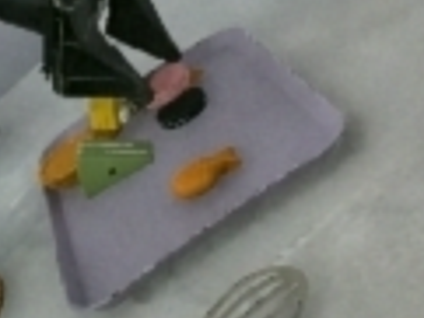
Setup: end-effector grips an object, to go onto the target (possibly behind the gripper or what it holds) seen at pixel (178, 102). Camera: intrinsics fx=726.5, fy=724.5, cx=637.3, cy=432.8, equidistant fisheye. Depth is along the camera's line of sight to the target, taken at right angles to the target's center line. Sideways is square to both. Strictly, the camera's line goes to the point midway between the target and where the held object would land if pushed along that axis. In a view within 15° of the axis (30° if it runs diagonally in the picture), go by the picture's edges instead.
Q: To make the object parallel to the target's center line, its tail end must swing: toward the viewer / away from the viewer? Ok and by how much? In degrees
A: 5 deg away
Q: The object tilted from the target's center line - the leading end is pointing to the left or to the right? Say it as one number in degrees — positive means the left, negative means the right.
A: -5
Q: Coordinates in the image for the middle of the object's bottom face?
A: (168, 89)
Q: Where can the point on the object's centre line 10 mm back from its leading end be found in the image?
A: (162, 81)
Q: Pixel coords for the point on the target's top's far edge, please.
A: (174, 94)
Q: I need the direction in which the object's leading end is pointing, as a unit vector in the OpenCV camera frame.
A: [0.05, 0.39, 0.92]
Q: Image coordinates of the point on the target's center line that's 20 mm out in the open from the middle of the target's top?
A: (169, 84)
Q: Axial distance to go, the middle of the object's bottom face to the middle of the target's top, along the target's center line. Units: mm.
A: Hard to tell at this size: probably 0 to 39 mm. A closer look would help.
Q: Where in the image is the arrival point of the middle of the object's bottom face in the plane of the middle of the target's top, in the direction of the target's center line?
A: (175, 102)
